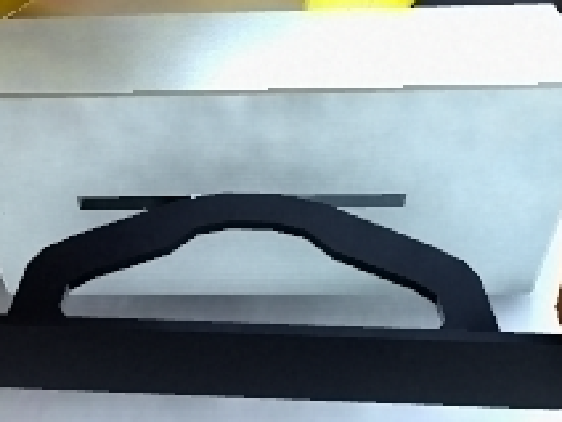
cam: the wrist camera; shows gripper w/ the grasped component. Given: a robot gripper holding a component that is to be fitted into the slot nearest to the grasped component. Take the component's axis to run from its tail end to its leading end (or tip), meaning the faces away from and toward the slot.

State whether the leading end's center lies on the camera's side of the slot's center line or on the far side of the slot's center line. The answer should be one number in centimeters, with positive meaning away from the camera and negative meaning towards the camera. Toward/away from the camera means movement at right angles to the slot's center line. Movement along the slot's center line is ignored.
-1.41
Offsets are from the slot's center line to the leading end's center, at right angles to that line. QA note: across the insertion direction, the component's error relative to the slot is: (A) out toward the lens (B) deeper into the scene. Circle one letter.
A
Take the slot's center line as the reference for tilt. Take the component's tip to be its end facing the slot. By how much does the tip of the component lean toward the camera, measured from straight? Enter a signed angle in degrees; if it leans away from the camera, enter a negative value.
-5°
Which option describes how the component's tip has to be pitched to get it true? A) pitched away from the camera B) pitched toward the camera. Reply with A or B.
B
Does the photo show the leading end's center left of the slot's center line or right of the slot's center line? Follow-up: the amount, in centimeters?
0.18 cm right
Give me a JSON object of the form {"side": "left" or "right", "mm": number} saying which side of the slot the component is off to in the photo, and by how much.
{"side": "right", "mm": 1.8}
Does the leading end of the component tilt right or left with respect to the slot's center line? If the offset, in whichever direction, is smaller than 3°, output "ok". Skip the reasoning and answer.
ok
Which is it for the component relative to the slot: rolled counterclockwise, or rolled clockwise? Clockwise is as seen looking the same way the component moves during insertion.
Clockwise
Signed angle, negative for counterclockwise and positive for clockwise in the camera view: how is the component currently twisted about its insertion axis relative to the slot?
2°
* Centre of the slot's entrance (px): (239, 202)
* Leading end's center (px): (251, 197)
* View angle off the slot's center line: 46°
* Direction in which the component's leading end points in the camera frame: [0.05, -0.53, 0.85]
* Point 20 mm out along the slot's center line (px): (236, 311)
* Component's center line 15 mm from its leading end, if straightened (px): (251, 296)
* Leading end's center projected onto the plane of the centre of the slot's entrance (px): (252, 133)
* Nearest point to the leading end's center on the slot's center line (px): (237, 267)
